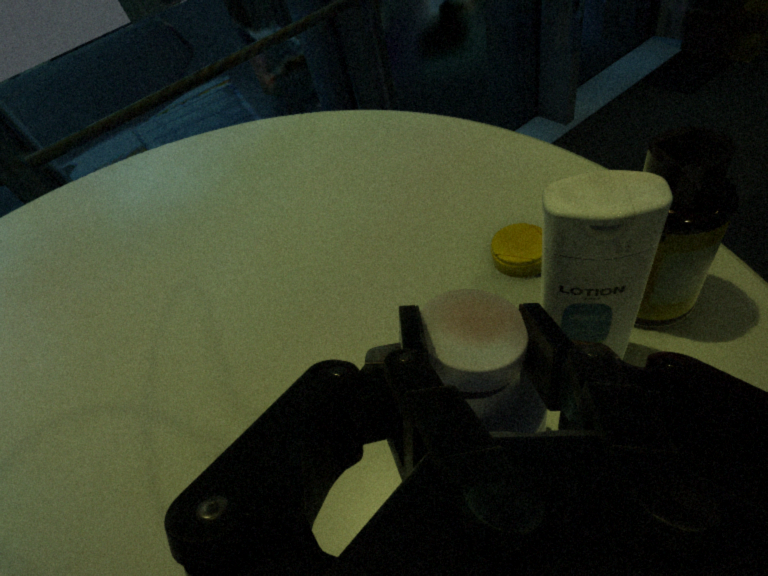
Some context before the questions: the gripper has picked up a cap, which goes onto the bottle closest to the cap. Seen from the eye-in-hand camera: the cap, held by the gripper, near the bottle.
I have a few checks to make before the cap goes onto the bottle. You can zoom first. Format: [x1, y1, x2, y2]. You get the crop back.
[350, 260, 540, 450]
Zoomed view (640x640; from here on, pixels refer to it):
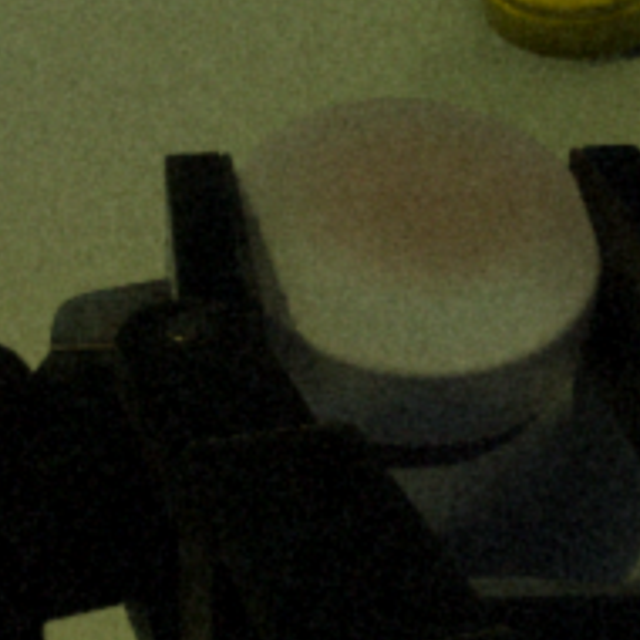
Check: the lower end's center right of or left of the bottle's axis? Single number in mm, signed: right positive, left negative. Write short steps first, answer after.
Lower end at [400, 296], bottle at [410, 329]
Gap along the axis ≈ 6.8 mm
Pushed straight on, it lands at [406, 329]
Its miss has a component of 3.8 px left
Scale that way ≈ 8.91 px/mm
Offset = 3.8 / 8.91 = 0.4 mm
Final answer: -0.4
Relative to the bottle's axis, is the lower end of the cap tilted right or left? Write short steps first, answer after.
Lower end at [400, 296]
10 mm back along its center line: [409, 235]
If it were straight, that would be at [391, 243]
The difference has a component of 18.6 px right
At about 9.57 px/mm, that's 18.6 / 9.57 = 1.9 mm
Its rear end leans asin(1.9 / 10) = 11° that way, so its lower end points left
Final answer: Left
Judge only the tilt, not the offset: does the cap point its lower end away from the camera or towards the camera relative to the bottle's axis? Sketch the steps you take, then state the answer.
If it were straight, the cap would be seen about 34° from end-on
It's seen about 40° from end-on
Its rear end leans 40 - 34 = 6° away from the camera, so its lower end points towards the camera
Final answer: Towards
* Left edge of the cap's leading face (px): [219, 299]
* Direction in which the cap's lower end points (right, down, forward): [0.04, 0.74, 0.68]
